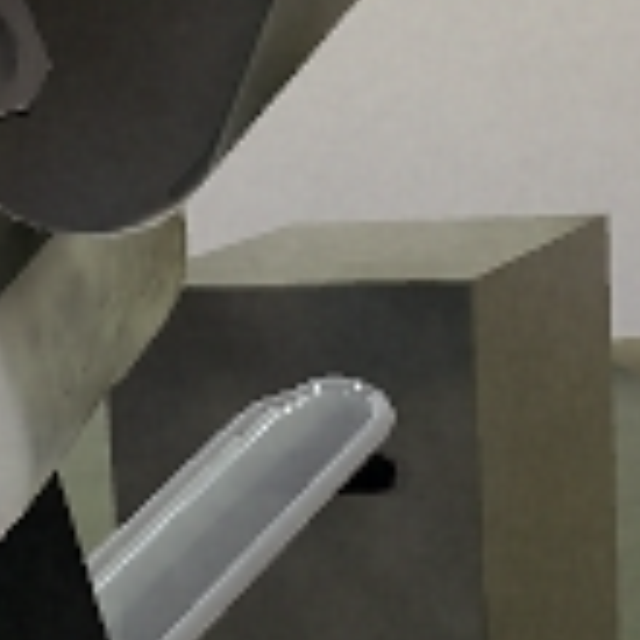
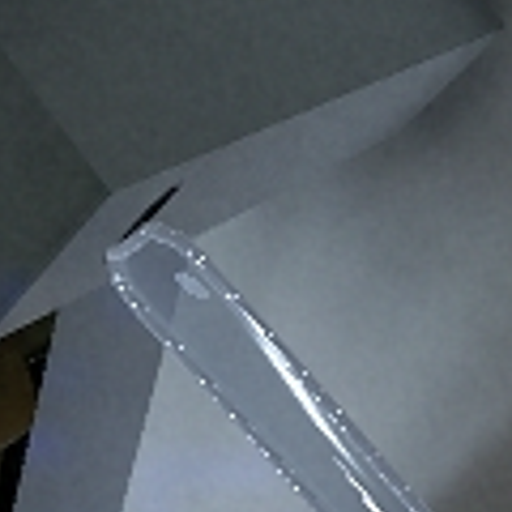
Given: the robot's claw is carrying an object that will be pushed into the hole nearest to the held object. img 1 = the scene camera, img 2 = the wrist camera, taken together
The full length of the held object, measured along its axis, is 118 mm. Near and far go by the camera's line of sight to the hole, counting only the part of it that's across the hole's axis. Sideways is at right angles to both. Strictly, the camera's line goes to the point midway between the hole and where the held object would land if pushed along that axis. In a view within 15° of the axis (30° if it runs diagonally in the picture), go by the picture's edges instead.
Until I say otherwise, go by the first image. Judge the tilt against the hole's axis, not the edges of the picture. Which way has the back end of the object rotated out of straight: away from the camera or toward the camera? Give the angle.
Away from the camera, 17°
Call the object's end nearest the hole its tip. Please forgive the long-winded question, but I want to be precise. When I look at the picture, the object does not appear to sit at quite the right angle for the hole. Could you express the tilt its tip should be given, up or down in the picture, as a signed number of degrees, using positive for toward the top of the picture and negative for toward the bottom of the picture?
-10°
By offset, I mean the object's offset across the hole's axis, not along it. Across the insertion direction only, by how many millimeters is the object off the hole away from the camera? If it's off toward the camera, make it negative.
-5.0 mm
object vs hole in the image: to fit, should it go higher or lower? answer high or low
low
